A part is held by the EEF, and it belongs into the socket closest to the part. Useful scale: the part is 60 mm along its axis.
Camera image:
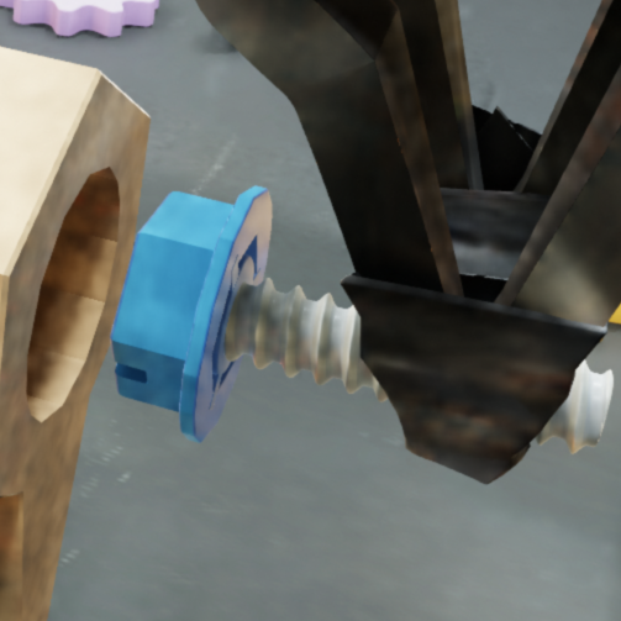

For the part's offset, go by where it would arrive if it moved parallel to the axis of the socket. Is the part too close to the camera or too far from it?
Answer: Too close
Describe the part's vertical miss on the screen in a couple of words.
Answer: Too far up
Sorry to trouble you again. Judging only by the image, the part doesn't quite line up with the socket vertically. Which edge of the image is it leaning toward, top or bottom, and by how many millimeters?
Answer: Top, 3 mm
